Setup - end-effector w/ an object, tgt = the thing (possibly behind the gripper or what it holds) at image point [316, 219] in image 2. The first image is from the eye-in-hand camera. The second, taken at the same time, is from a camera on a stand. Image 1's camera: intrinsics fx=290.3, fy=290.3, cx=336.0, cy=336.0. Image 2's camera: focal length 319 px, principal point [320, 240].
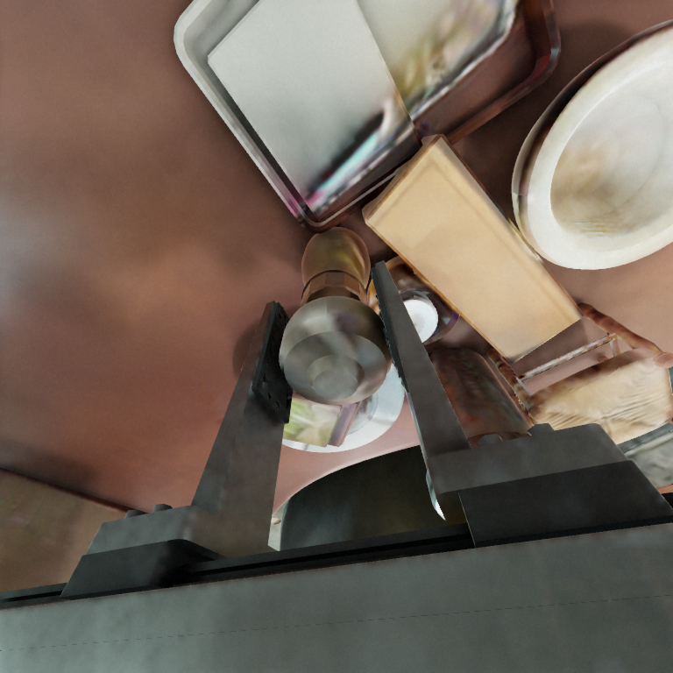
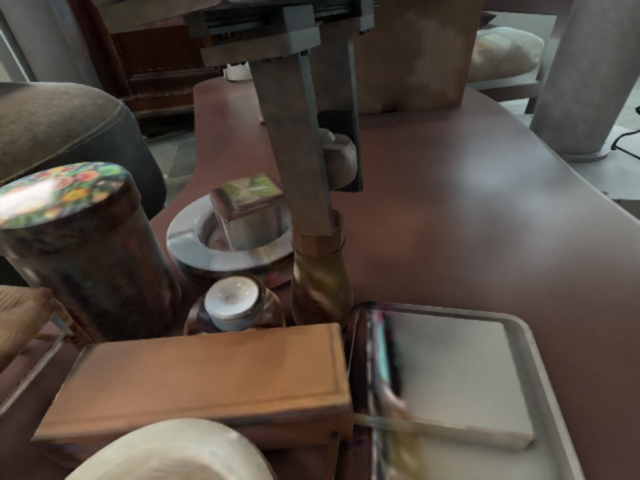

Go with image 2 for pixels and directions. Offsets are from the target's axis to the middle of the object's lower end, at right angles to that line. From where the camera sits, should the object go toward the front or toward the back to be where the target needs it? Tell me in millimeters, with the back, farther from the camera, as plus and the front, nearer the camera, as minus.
+7.1 mm

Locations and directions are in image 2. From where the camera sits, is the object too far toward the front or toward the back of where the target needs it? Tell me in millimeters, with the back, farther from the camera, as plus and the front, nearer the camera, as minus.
-7.1 mm

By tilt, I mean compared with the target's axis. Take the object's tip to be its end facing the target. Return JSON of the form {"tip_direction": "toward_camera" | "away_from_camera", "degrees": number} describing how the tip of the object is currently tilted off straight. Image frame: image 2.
{"tip_direction": "toward_camera", "degrees": 3.6}

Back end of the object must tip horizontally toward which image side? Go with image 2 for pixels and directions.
Right

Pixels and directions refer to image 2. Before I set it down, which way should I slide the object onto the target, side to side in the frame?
Left

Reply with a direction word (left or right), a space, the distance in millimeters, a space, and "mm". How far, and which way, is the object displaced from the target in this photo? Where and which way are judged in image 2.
right 4.5 mm
